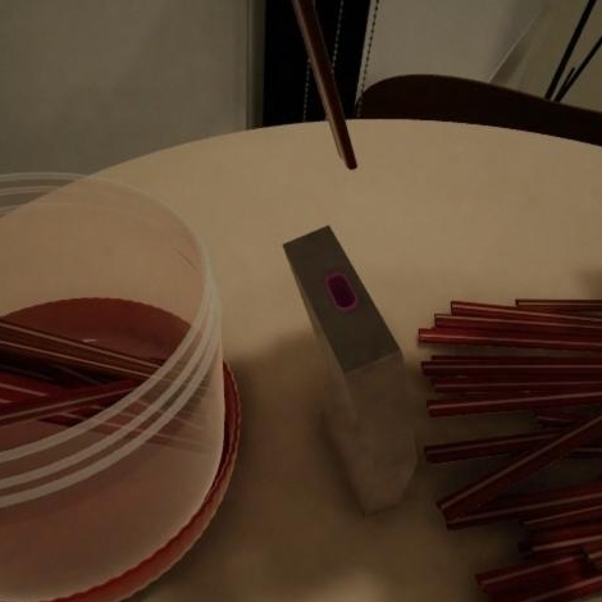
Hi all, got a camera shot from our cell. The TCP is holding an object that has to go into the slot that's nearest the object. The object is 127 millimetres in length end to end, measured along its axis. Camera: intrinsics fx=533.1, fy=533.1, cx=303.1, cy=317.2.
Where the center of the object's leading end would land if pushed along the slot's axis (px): (364, 249)
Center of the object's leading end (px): (347, 159)

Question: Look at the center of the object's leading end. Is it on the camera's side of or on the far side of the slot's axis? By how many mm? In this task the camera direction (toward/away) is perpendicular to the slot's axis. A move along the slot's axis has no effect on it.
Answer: Far side, 8.9 mm

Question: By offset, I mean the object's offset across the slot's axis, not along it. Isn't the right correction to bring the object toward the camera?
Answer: Yes
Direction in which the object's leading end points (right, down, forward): [0.29, 0.55, 0.78]
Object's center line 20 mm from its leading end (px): (313, 41)

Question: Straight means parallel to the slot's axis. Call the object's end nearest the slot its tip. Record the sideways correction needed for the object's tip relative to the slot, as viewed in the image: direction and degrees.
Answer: Left, 4°
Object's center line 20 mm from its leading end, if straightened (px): (324, 38)
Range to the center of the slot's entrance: 10.0 cm
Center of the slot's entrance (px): (341, 291)
